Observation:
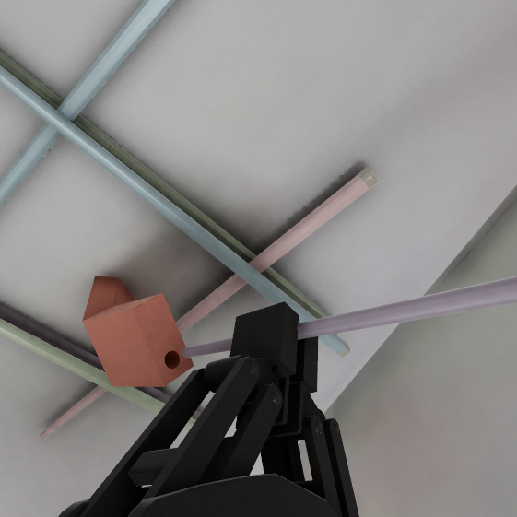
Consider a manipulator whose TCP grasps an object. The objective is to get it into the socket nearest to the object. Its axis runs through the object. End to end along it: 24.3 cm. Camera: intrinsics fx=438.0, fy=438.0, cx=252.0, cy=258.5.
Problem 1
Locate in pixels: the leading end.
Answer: (184, 353)
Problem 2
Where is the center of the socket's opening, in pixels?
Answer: (172, 359)
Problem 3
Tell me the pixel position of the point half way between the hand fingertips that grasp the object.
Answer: (278, 315)
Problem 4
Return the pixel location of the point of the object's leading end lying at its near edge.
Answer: (181, 353)
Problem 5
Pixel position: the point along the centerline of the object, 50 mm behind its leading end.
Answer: (302, 330)
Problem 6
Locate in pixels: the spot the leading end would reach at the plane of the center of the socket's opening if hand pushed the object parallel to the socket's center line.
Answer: (172, 354)
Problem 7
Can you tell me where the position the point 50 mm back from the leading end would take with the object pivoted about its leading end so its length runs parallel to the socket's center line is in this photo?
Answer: (287, 343)
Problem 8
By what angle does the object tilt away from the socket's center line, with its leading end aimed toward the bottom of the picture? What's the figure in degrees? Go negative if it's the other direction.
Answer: 4.0
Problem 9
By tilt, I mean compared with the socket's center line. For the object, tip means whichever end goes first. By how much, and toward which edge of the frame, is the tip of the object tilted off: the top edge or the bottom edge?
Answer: 4.0° toward the bottom edge
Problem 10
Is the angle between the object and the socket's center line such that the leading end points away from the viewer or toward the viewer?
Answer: toward
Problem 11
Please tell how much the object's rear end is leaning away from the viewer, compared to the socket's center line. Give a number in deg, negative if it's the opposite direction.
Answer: 9.4
